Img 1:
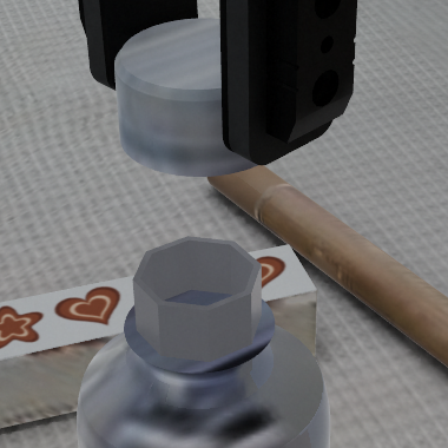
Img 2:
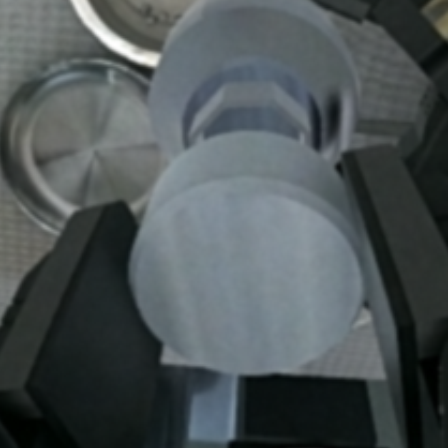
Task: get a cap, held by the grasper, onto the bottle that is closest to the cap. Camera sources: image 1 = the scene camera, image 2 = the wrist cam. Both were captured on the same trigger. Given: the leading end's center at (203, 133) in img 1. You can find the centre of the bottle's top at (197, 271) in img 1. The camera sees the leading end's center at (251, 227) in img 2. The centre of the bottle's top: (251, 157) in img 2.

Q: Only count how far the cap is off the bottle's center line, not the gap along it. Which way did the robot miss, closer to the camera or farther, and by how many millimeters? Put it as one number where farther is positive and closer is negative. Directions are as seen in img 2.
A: -2.3 mm

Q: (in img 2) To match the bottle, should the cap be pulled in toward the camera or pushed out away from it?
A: Pushed out

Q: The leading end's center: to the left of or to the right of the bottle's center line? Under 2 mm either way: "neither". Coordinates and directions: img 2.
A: neither

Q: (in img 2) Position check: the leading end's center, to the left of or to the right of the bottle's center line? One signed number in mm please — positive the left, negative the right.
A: -0.3
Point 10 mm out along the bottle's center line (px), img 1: (195, 230)
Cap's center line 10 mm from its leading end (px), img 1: (201, 85)
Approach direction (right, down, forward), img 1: [0.02, 0.80, 0.61]
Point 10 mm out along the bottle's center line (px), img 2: (250, 179)
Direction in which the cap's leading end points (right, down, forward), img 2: [0.00, -0.56, 0.83]
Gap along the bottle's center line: 31.3 mm
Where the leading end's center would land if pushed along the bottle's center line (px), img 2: (252, 147)
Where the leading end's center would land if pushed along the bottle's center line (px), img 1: (208, 269)
